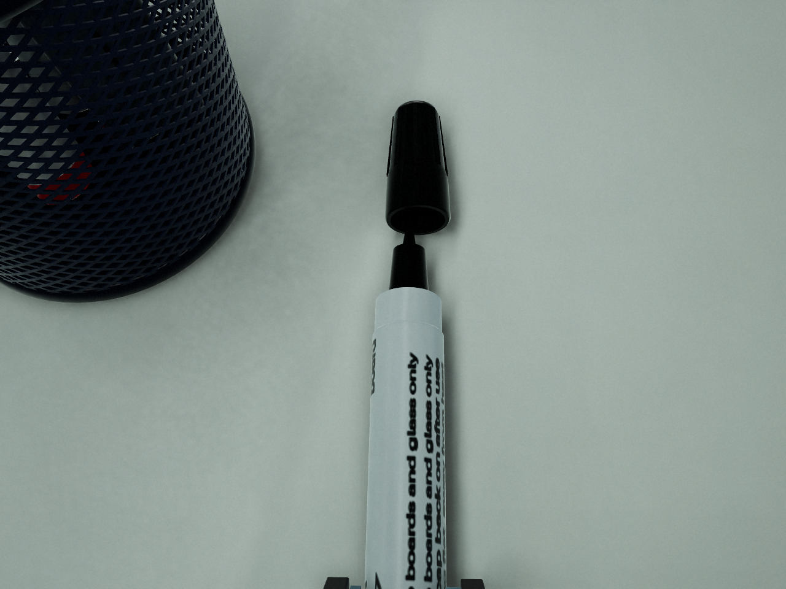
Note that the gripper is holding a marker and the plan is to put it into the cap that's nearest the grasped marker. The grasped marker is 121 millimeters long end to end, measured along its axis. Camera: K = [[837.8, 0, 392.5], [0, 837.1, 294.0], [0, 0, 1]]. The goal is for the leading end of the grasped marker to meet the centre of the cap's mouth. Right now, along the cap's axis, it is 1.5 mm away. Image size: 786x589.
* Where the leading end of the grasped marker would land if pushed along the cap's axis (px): (409, 225)
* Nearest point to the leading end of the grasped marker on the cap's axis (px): (417, 226)

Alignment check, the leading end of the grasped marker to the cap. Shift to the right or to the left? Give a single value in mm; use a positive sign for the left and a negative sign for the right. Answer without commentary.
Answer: -2.1

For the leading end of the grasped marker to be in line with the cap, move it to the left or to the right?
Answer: Right

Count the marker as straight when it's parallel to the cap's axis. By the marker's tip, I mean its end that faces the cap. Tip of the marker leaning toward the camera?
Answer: No

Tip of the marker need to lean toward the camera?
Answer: Yes
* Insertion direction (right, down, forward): [0.00, -0.91, 0.40]
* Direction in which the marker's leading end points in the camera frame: [0.02, -0.89, 0.46]

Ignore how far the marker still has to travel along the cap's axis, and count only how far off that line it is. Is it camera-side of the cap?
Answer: No.
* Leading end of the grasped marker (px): (409, 230)
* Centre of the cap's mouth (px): (417, 220)

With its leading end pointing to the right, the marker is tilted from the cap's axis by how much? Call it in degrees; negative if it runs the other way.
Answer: +1
